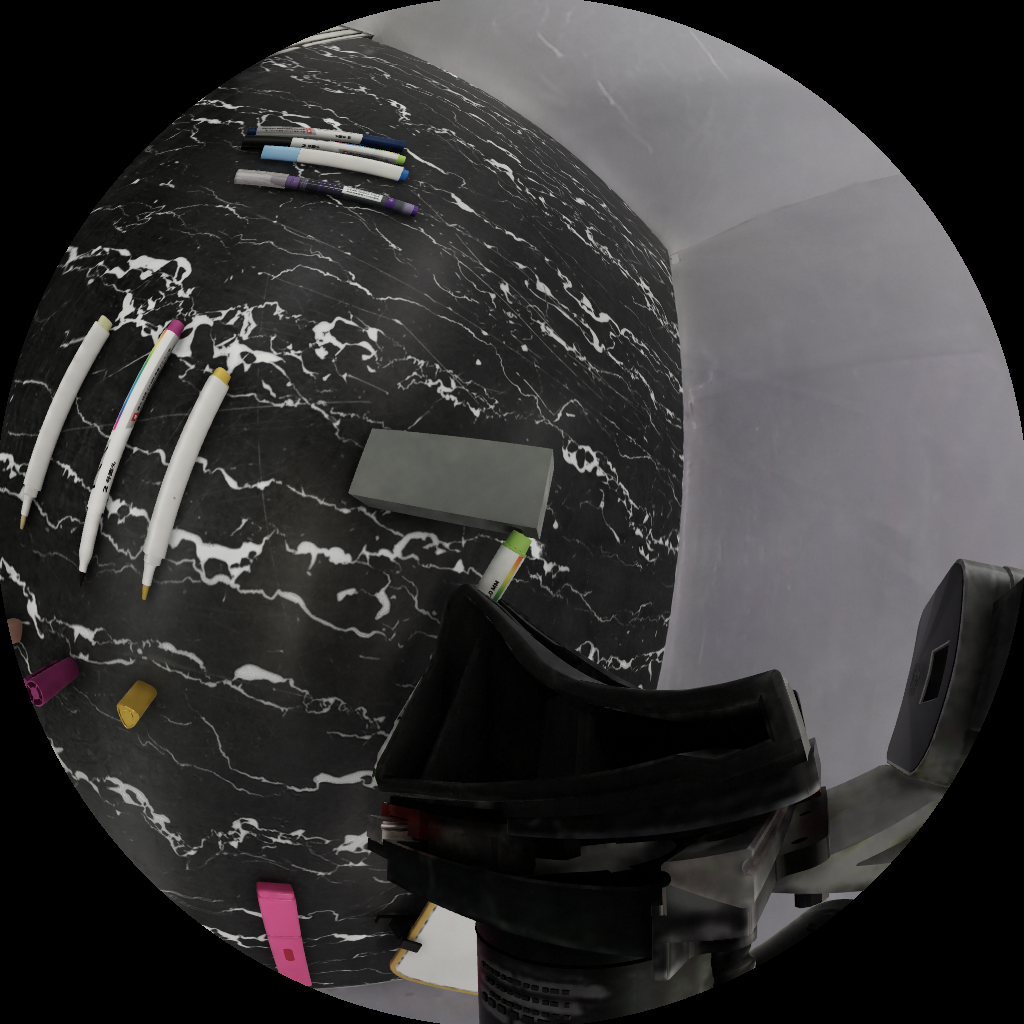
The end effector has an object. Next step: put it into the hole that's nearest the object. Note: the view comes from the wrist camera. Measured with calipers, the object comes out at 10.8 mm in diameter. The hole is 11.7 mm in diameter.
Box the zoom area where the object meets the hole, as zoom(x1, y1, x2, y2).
zoom(480, 510, 580, 610)
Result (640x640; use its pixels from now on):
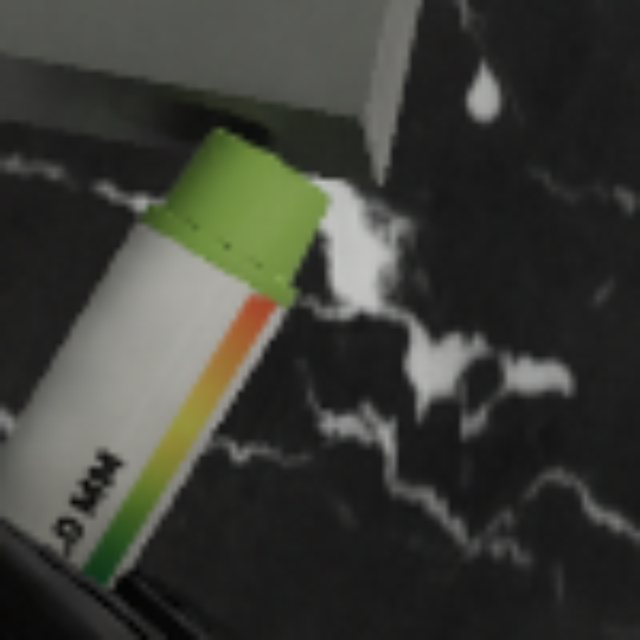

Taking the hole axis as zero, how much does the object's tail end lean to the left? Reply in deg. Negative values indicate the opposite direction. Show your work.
Leading end at (274, 161)
20 mm back along its center line: (109, 436)
If it were straight, that would be at (205, 475)
The difference has a component of 102.9 px to the left
At about 16.29 px/mm, that's 102.9 / 16.29 = 6.3 mm
Its tail end leans asin(6.3 / 20) = 18° that way, so its leading end points to the right
=> 18

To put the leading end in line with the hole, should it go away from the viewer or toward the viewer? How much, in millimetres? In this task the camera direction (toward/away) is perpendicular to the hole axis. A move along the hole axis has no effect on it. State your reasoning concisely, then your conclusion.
Leading end at (274, 161), hole at (194, 123)
Gap along the axis ≈ 3.2 mm
Pushed straight in, it lands at (285, 112)
Its miss has a component of 30.4 px toward the viewer
Scale that way ≈ 3.53 px/mm
Offset = 30.4 / 3.53 = 8.6 mm
=> Away, 8.6 mm

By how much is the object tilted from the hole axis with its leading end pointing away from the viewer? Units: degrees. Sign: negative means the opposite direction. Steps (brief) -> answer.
If it were straight, the object would be seen about 78° from end-on
It's seen about 86° from end-on
Its tail end leans 86 - 78 = 8° away from the viewer, so its leading end points toward the viewer
=> -8
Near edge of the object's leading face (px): (273, 156)
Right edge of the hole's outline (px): (280, 142)
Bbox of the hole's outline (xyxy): [108, 95, 280, 150]
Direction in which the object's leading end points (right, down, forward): [0.51, -0.85, 0.10]
